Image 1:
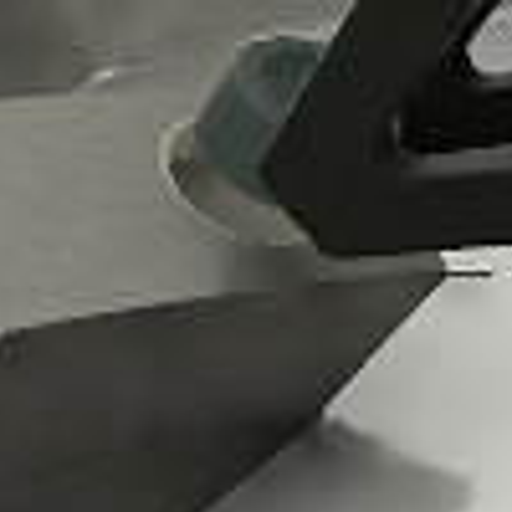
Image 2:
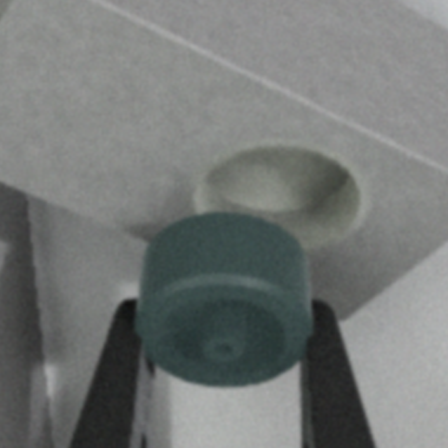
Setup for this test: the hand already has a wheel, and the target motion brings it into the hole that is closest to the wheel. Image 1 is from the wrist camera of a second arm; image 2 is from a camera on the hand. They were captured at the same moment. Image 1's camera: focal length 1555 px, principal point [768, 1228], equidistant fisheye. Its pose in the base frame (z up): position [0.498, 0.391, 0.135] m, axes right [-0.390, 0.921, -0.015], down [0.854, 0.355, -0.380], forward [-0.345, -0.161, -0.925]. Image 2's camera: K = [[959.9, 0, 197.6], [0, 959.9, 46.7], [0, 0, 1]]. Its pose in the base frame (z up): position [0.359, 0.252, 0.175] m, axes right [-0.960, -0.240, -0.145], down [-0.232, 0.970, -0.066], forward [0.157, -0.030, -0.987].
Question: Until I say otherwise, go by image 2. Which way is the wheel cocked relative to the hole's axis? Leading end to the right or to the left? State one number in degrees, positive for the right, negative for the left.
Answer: -1
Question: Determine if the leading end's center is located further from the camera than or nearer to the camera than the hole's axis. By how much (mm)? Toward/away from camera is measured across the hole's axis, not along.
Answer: Further, 1.4 mm
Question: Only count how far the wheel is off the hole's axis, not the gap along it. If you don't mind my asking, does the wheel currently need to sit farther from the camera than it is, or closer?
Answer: closer
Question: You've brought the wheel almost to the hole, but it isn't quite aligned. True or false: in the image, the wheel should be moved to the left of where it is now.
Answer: False
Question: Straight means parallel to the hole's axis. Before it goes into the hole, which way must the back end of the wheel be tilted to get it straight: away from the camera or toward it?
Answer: The back end must be tilted 4° away from the camera.
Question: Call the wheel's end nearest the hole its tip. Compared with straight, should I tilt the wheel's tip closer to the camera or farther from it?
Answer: Closer to the camera.
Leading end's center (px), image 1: [275, 157]
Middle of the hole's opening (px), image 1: [248, 180]
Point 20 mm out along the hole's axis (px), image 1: [338, 67]
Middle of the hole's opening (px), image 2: [276, 202]
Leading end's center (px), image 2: [224, 265]
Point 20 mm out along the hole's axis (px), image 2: [279, 334]
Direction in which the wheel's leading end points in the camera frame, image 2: [0.04, -0.59, 0.80]
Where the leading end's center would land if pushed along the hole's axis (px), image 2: [226, 207]
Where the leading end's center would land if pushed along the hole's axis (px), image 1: [235, 210]
